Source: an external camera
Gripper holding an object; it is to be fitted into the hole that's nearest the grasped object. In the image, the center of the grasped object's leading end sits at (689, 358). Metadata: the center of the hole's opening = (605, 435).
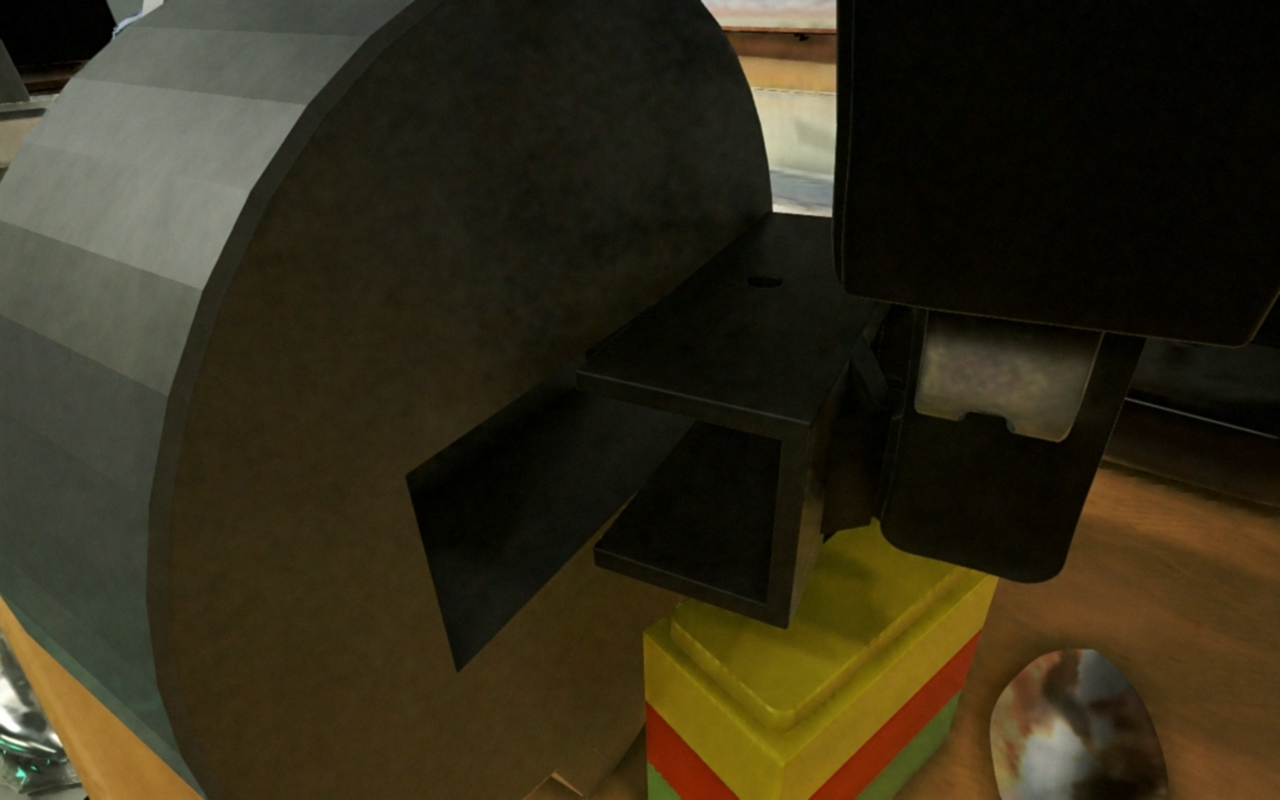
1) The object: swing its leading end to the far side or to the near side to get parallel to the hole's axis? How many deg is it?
far side, 4.7°
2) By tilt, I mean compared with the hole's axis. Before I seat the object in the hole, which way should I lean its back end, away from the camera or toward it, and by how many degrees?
Toward the camera, by 4.7 degrees.
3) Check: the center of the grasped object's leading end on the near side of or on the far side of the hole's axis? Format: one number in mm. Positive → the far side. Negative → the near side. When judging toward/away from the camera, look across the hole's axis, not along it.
14.5
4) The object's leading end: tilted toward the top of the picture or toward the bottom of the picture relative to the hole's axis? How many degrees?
down, 3.5°
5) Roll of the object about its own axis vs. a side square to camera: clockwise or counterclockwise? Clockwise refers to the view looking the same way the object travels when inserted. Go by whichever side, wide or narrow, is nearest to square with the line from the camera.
counterclockwise
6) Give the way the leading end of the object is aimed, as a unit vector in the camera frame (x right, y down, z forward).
[-0.89, -0.22, 0.39]
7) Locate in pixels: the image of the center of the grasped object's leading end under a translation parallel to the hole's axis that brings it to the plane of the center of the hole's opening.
(671, 353)
